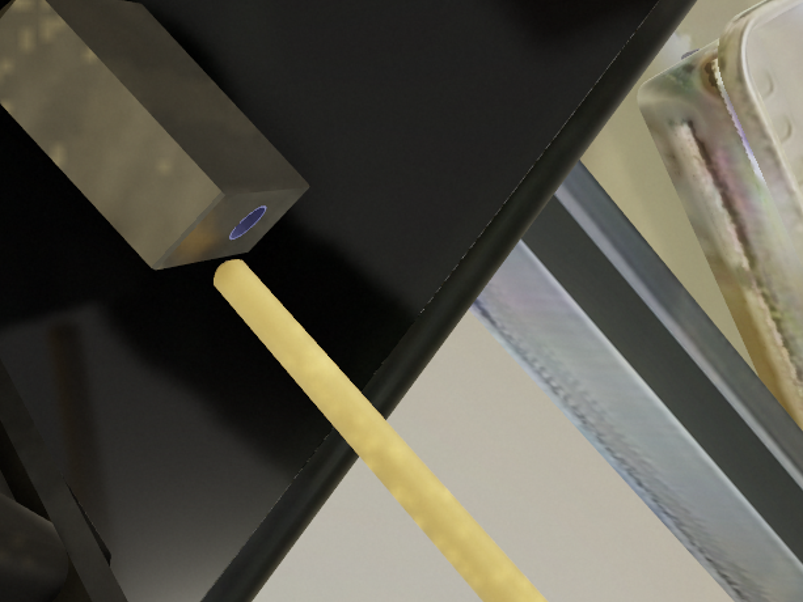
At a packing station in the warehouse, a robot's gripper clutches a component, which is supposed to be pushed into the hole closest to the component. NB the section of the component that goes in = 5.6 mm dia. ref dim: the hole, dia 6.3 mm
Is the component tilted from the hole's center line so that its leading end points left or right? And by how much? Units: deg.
right, 1 deg
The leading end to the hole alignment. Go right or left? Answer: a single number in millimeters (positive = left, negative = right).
-6.8
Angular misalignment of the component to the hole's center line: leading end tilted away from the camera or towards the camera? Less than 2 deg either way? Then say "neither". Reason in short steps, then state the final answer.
If it were straight, the component would be seen about 77° from end-on
It's seen about 60° from end-on
Its rear end leans 77 - 60 = 17° towards the camera, so its leading end points away from the camera
So: away
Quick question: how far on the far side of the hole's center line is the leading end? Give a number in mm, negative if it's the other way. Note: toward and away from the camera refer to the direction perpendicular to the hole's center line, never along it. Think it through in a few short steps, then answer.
Leading end at (225, 269), hole at (247, 222)
Gap along the axis ≈ 2.8 mm
Pushed straight in, it lands at (211, 254)
Its miss has a component of 0.3 px towards the camera
Scale that way ≈ 1.65 px/mm
Offset = 0.3 / 1.65 = 0.2 mm
So: -0.2
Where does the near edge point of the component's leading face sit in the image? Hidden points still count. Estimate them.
(218, 262)
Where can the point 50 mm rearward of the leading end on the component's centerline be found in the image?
(446, 523)
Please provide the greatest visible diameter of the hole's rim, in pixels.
44 px
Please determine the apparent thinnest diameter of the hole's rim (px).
10 px
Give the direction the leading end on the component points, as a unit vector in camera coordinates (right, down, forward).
[-0.64, -0.69, 0.34]
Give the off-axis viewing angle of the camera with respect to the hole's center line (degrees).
77 deg
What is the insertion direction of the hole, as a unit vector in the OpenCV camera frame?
[-0.68, -0.73, 0.04]
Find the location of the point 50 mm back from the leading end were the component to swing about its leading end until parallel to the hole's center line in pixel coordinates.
(464, 529)
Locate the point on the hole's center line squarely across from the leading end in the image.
(261, 237)
